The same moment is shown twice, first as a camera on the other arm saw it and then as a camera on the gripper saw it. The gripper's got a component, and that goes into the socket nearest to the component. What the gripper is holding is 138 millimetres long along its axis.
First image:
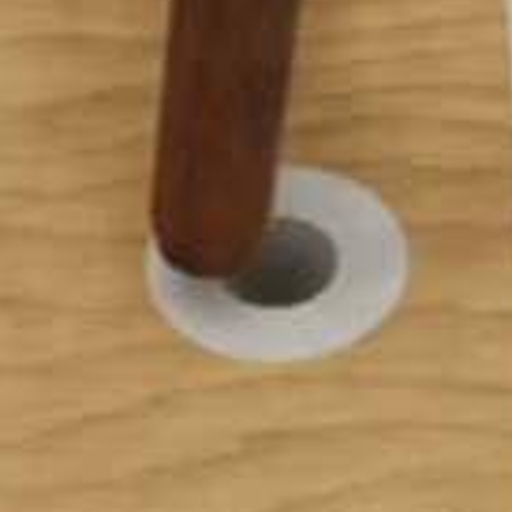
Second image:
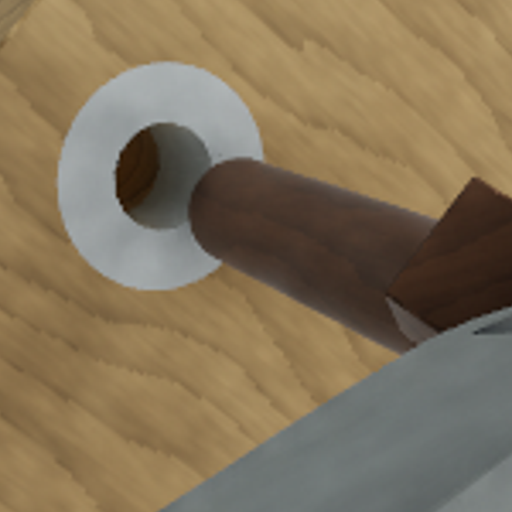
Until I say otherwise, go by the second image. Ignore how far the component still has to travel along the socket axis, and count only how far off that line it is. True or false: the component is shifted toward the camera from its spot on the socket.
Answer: False
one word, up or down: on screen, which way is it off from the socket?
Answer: down
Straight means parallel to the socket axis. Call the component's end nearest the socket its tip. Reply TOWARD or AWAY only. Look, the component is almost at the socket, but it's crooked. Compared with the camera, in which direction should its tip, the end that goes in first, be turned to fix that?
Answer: TOWARD
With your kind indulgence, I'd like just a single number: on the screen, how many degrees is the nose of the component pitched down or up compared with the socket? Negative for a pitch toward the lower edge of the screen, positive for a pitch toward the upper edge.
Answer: +3°
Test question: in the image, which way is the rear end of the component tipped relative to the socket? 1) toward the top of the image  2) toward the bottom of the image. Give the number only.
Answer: 2
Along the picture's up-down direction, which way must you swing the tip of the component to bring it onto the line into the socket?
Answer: Downward
